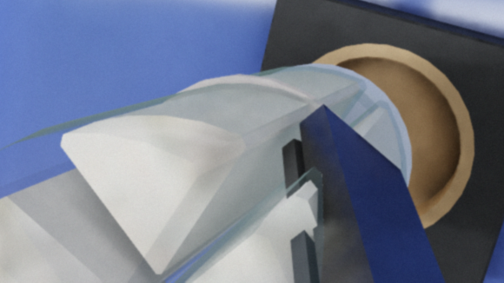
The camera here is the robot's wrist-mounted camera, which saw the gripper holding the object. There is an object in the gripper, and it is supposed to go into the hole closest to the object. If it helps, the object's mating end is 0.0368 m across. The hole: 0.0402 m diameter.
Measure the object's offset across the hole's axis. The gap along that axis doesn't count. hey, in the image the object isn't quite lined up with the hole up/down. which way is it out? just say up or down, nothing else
up

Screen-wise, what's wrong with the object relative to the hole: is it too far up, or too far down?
It's too far up on the screen.

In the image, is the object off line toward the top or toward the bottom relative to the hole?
Toward the top

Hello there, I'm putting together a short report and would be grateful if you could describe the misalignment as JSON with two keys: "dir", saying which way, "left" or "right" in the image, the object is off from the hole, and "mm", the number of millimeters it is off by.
{"dir": "left", "mm": 5.4}

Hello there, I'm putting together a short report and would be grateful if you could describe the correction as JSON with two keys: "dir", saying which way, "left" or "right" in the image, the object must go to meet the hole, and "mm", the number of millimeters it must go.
{"dir": "right", "mm": 5.4}
